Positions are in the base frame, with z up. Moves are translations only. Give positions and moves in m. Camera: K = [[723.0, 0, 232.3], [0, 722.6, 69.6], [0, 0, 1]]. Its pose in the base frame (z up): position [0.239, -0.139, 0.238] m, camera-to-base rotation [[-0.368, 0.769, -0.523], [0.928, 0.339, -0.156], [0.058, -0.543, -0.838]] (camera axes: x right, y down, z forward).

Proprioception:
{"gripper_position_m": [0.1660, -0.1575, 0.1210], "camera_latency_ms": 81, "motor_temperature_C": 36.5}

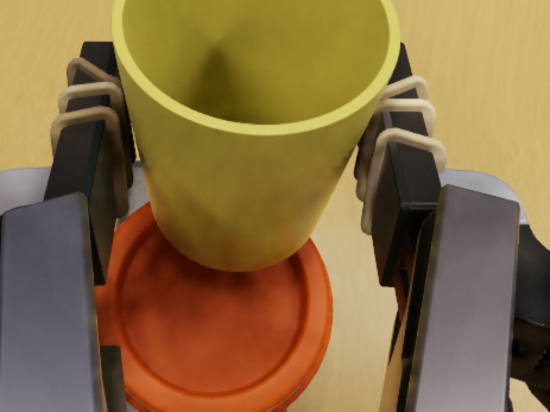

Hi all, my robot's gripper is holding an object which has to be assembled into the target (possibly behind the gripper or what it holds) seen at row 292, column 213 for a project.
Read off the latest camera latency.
81 ms
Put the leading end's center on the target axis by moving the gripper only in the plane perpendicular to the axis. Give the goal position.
[0.1851, -0.1546, 0.1210]
